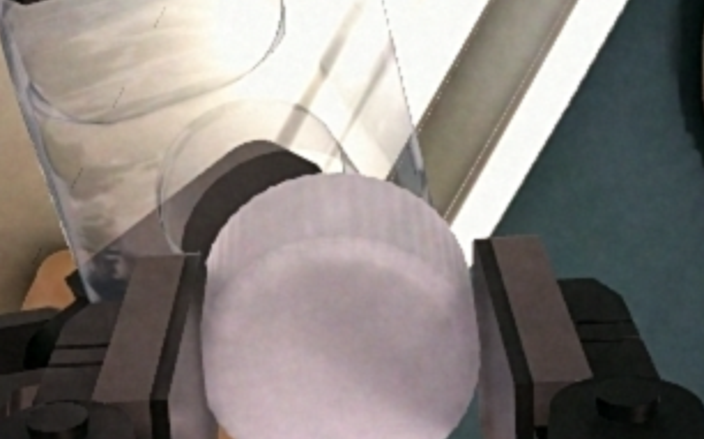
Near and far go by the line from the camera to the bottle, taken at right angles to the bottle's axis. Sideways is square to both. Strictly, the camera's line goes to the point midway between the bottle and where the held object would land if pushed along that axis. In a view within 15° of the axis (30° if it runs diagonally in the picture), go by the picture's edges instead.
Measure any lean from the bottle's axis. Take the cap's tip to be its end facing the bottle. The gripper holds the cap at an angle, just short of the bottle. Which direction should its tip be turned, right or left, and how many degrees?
Left, 14 degrees

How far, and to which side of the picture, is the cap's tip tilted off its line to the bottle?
14° to the right

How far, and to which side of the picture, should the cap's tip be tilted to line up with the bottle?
14° to the left

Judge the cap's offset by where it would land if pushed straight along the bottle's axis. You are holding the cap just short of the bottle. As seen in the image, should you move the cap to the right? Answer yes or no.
No

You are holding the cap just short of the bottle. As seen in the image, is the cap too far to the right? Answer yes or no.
Yes

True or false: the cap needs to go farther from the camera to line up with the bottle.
False
